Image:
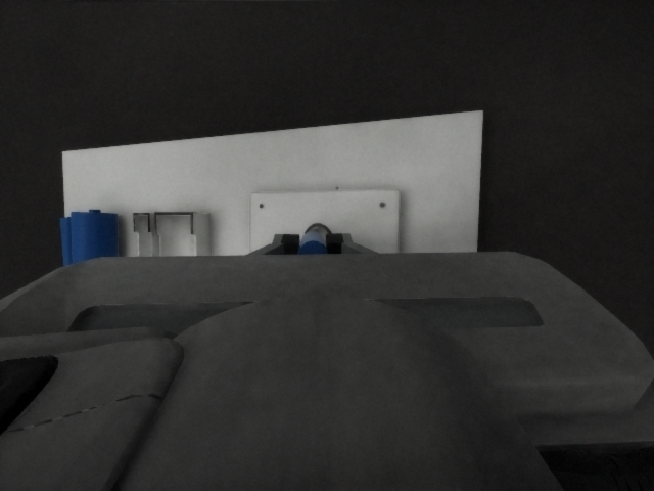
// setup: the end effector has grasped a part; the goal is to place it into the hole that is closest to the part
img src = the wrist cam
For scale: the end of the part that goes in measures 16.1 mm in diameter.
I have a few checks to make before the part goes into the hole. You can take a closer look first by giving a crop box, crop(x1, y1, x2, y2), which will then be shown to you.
crop(230, 190, 340, 300)
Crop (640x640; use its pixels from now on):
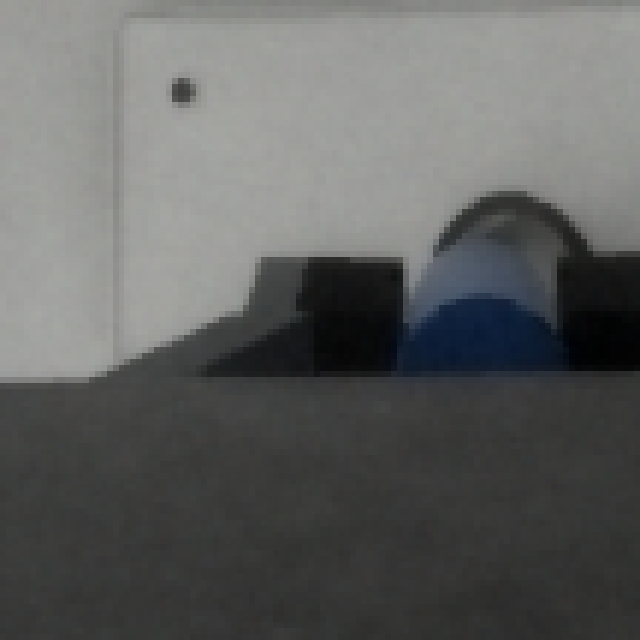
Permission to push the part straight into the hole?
No. Swing the part's tail end 8° toward the top of the picture and 21° further from the camera, pivoting on its leading end. Shift the part 2 mm toward the top of the picture. Then guide it straight in.
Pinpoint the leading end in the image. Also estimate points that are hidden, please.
(480, 308)
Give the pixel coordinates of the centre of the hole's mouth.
(510, 284)
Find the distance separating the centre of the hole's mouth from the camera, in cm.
21.7 cm
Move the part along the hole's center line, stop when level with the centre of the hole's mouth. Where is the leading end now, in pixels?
(509, 304)
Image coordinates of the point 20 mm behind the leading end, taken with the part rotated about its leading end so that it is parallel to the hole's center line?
(411, 318)
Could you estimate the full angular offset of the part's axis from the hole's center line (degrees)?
22
